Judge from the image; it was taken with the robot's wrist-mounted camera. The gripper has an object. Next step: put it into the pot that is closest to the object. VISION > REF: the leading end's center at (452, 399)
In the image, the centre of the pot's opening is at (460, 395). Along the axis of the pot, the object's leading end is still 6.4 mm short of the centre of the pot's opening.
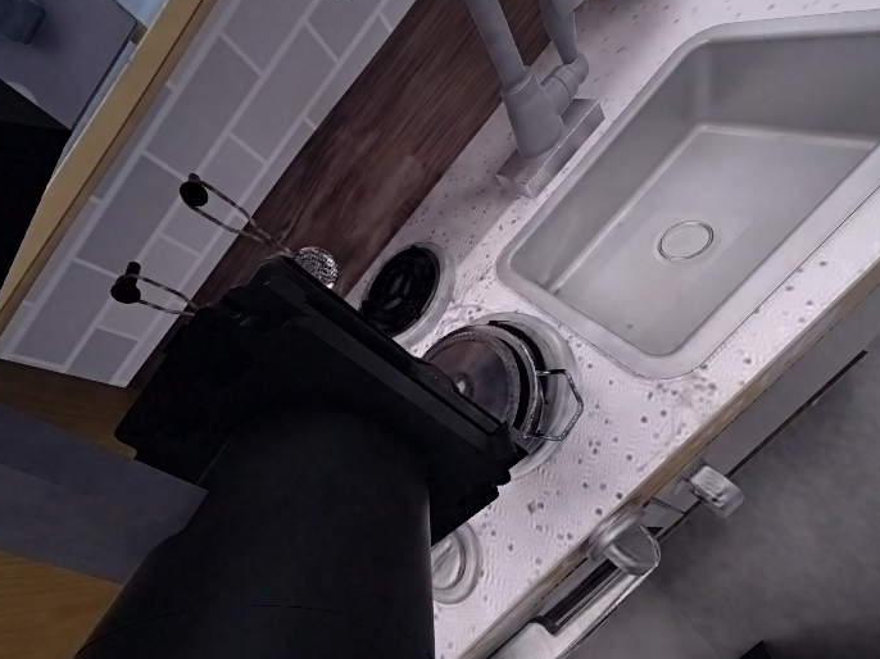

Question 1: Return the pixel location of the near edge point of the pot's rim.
(523, 427)
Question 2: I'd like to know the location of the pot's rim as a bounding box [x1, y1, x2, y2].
[402, 326, 532, 475]
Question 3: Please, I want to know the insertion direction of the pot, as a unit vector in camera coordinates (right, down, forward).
[0.56, 0.36, 0.75]
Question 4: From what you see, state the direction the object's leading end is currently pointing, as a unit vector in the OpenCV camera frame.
[0.62, 0.38, 0.69]
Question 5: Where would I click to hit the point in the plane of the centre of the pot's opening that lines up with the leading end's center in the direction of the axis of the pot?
(458, 402)
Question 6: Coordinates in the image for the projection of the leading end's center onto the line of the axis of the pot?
(454, 392)
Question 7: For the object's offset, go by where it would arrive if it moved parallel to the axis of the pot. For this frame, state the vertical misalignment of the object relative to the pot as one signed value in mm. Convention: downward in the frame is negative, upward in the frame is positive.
-5 mm
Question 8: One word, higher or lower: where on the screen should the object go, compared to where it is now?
higher
